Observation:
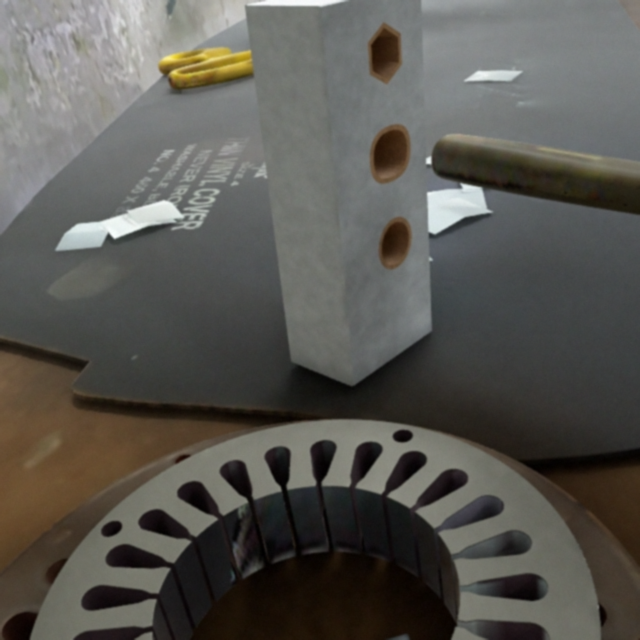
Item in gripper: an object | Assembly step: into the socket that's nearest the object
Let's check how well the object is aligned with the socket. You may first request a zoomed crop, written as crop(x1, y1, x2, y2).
crop(270, 0, 580, 310)
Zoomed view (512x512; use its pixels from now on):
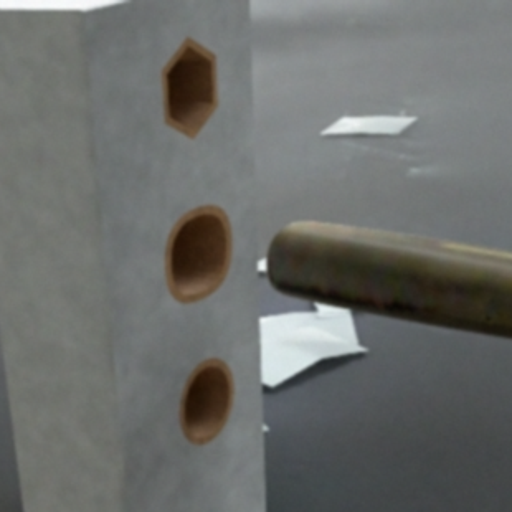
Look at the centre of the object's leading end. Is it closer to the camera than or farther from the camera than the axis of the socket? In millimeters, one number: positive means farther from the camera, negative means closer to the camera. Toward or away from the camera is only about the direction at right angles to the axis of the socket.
+5.7
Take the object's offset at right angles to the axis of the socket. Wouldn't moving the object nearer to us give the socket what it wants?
Yes
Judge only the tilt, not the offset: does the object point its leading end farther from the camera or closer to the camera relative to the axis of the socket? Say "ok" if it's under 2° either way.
ok
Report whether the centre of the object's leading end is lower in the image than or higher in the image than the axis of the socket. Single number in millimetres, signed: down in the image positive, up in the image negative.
-1.6
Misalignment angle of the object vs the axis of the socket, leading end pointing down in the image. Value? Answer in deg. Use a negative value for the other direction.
-1
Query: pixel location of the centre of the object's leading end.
[281, 256]
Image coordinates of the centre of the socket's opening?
[199, 254]
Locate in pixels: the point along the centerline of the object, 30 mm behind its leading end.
[460, 286]
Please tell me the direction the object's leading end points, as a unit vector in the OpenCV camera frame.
[-0.74, -0.27, 0.62]
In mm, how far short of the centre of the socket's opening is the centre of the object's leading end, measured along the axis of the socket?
11.2 mm
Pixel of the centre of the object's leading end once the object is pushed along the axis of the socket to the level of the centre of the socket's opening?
[222, 247]
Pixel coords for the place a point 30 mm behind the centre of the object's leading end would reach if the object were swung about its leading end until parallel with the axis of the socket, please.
[459, 283]
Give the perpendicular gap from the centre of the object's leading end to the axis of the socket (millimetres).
5.9 mm
